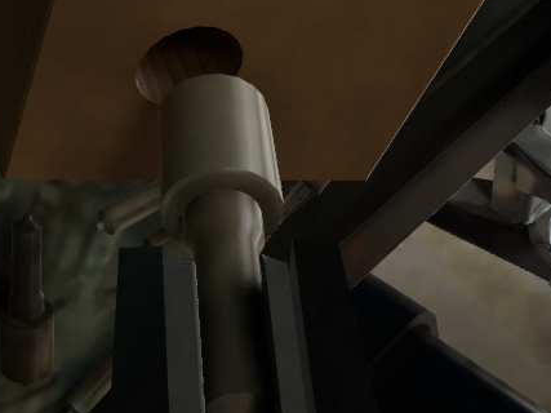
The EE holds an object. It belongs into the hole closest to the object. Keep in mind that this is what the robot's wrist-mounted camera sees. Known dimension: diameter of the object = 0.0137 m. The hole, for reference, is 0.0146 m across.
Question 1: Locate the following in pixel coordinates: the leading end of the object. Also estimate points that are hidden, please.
(212, 114)
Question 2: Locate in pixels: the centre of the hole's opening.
(189, 68)
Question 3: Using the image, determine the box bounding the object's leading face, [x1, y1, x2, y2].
[157, 71, 267, 154]
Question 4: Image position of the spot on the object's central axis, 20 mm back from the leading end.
(223, 233)
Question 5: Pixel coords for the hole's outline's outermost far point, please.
(203, 101)
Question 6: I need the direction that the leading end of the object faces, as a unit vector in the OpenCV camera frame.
[0.04, -0.61, 0.79]
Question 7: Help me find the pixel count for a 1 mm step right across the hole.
7.6
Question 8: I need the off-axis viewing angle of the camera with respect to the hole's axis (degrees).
47
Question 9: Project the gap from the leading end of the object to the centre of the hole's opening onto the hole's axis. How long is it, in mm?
8.6 mm
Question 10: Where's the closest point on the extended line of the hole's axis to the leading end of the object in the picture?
(208, 115)
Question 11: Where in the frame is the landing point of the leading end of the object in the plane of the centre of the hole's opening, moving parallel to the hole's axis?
(193, 68)
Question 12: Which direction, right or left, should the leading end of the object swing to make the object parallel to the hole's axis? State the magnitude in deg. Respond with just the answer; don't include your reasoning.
11 degrees left
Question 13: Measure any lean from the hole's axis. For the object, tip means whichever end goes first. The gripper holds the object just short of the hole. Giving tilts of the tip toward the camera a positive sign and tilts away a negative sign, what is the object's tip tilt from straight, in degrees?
-11°
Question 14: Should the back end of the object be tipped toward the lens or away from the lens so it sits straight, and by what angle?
Away from the lens, 11°
